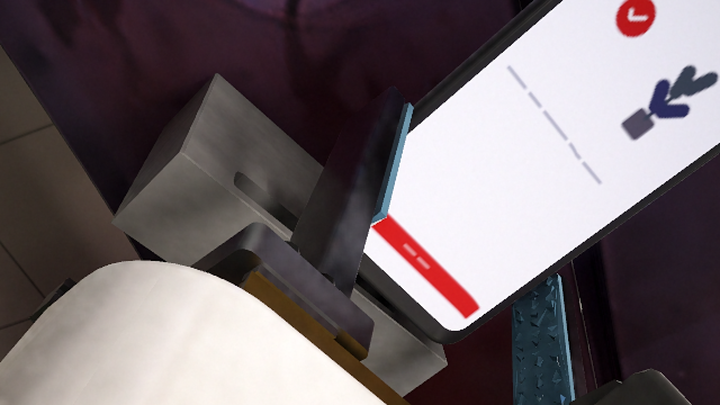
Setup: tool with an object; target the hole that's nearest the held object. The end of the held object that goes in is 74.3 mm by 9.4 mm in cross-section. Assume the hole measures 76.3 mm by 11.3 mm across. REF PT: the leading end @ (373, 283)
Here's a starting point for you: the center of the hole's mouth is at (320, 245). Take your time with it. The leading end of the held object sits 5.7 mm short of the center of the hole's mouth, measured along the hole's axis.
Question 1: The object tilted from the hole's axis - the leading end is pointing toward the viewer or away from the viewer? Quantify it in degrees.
Toward, 2 degrees
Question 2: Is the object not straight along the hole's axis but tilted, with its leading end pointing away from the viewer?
No
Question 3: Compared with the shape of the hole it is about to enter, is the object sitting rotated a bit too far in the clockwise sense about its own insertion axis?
Yes
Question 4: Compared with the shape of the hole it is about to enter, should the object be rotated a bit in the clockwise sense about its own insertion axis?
No
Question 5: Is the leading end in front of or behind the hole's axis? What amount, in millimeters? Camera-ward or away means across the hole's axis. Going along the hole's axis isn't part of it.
Behind, 1 mm
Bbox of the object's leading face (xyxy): [303, 217, 436, 344]
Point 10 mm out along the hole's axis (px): (341, 227)
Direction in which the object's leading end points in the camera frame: [-0.74, 0.63, 0.26]
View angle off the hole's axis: 68 degrees
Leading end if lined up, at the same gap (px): (332, 235)
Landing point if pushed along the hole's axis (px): (360, 293)
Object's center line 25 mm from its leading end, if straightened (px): (429, 238)
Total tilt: 2 degrees
